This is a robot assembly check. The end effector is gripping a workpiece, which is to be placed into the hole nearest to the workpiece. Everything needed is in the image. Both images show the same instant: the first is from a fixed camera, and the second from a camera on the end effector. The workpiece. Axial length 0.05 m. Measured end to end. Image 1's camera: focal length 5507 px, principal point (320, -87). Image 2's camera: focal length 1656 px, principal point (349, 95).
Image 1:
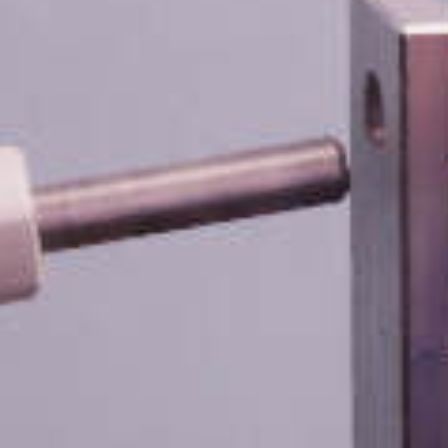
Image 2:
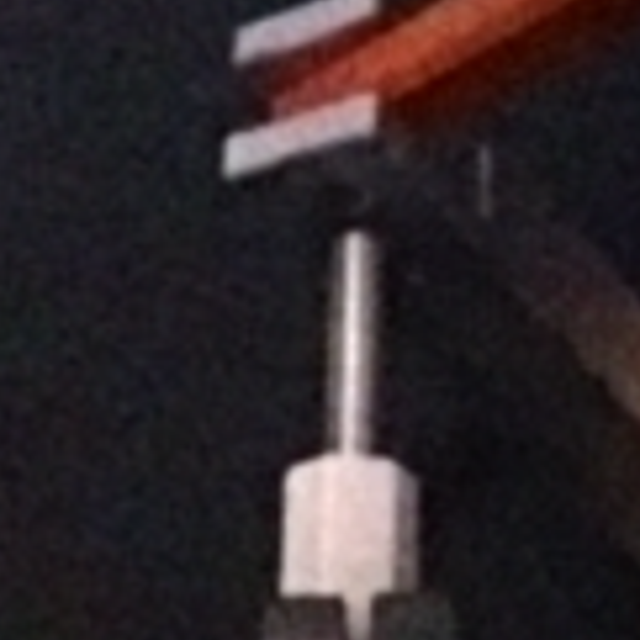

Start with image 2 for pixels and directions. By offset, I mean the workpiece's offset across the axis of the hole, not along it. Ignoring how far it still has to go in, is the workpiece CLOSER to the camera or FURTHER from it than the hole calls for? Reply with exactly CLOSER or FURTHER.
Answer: FURTHER

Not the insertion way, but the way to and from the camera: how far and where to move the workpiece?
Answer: 4 mm closer to the camera

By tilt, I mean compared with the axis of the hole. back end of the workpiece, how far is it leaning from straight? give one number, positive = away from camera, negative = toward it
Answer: +8°

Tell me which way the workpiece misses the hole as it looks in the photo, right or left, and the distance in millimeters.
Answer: Right, 2 millimeters

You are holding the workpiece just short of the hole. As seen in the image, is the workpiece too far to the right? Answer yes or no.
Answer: Yes
